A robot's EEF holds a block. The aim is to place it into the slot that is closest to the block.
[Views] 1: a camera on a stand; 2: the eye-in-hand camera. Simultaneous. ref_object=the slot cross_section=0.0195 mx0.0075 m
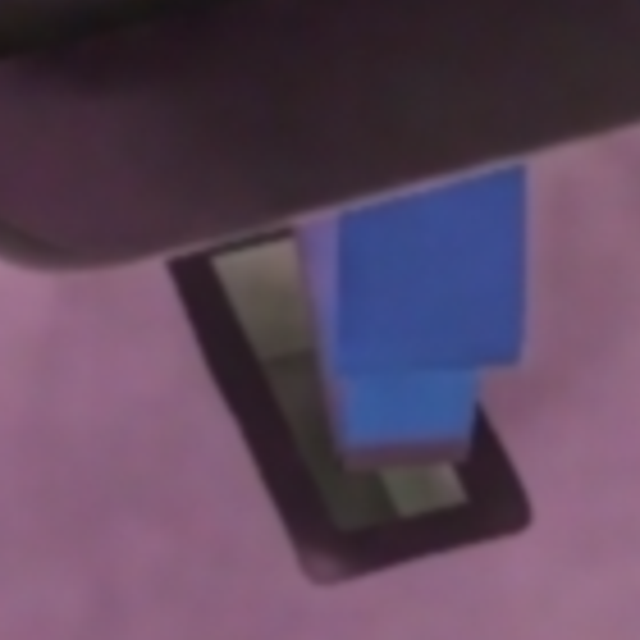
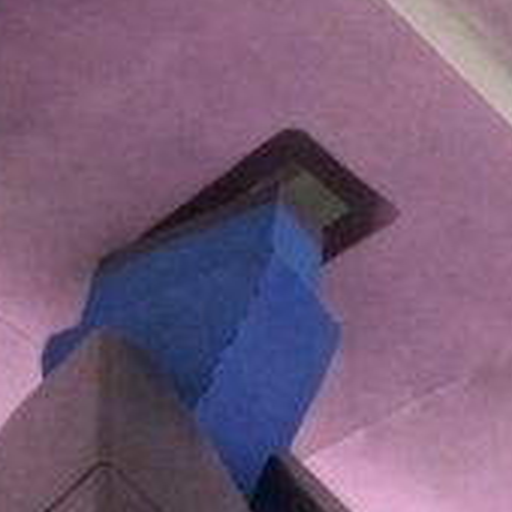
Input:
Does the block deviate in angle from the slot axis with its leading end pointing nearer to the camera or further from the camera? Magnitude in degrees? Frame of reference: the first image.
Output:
0°

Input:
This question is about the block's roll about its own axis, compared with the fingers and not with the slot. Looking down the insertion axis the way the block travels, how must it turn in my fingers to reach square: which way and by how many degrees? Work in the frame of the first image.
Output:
Counterclockwise, 13 degrees

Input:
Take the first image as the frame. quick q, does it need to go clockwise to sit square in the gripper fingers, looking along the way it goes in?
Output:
no

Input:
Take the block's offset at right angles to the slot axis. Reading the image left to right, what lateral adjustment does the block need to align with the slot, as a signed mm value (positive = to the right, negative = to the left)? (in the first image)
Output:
-1.5 mm

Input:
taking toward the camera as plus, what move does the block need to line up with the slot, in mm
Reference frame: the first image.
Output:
+2.2 mm

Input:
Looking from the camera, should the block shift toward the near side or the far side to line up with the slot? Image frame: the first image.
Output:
Near side

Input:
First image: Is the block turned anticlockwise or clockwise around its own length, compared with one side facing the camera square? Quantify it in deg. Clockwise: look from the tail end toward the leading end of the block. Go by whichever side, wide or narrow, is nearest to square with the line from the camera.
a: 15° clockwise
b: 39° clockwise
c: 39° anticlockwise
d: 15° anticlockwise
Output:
d

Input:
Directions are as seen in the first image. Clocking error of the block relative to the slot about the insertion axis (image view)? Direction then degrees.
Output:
CW 12 deg

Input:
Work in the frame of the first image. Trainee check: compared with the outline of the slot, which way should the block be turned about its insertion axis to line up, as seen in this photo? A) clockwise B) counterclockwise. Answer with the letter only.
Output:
B

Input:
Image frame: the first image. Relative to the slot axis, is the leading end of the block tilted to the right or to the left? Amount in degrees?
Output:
0°

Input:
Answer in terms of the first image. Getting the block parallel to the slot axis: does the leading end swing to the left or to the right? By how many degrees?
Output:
0°
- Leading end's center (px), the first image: [374, 324]
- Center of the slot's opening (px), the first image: [338, 372]
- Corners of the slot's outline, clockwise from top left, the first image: [203, 247], [338, 214], [476, 500], [338, 535]
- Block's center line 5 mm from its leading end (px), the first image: [383, 263]
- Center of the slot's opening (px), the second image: [242, 243]
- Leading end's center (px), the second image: [209, 246]
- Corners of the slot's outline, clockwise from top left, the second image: [133, 270], [293, 158], [358, 213], [197, 317]
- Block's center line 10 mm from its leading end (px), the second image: [190, 336]
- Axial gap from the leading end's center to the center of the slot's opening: 1.5 mm
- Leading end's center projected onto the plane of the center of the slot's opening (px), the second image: [212, 234]
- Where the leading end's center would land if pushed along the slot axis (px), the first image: [371, 343]

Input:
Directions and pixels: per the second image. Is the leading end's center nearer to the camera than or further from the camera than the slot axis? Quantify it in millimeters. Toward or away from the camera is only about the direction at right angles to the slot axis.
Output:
0.3 mm nearer
